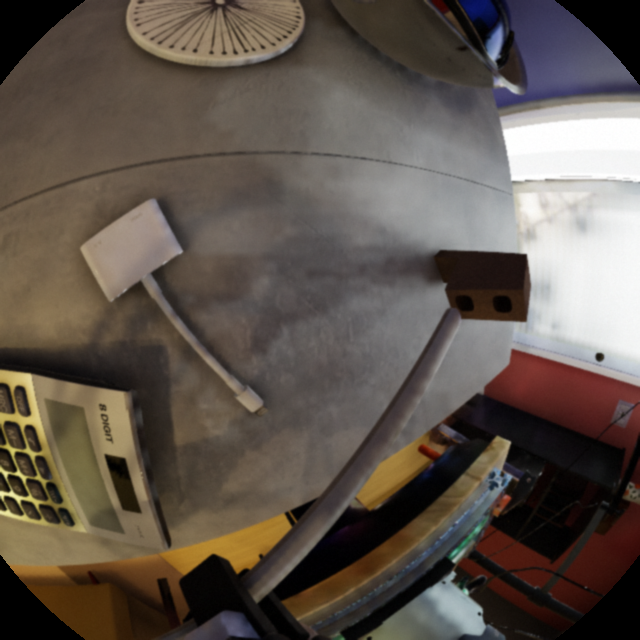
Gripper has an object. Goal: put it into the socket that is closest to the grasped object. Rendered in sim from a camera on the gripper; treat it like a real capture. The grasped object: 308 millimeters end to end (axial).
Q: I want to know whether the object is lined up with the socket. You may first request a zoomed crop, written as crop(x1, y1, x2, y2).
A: crop(390, 260, 520, 390)
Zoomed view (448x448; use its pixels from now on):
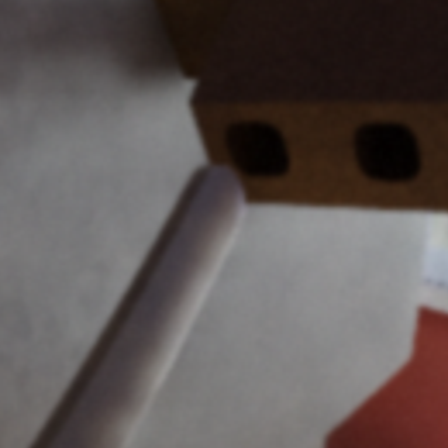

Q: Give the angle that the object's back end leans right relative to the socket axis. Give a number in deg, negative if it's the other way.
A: -4

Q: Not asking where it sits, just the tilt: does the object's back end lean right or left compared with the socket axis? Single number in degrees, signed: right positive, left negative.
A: -4

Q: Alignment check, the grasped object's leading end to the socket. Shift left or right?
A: Right

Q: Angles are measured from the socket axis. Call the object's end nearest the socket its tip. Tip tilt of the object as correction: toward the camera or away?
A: As correction, the tip should be tilted 7° toward the camera.

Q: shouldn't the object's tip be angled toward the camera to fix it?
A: yes

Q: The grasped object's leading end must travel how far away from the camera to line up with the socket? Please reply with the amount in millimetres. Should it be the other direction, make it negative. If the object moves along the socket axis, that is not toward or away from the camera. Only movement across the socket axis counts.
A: 4.2

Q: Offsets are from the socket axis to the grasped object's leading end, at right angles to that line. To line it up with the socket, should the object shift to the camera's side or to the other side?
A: the other side
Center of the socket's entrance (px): (257,149)
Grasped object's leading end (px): (220,189)
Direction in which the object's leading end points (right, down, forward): [0.64, -0.60, 0.49]
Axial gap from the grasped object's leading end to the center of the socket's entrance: 15.6 mm
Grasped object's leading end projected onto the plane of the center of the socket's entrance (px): (245,126)
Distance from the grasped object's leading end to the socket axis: 5.4 mm
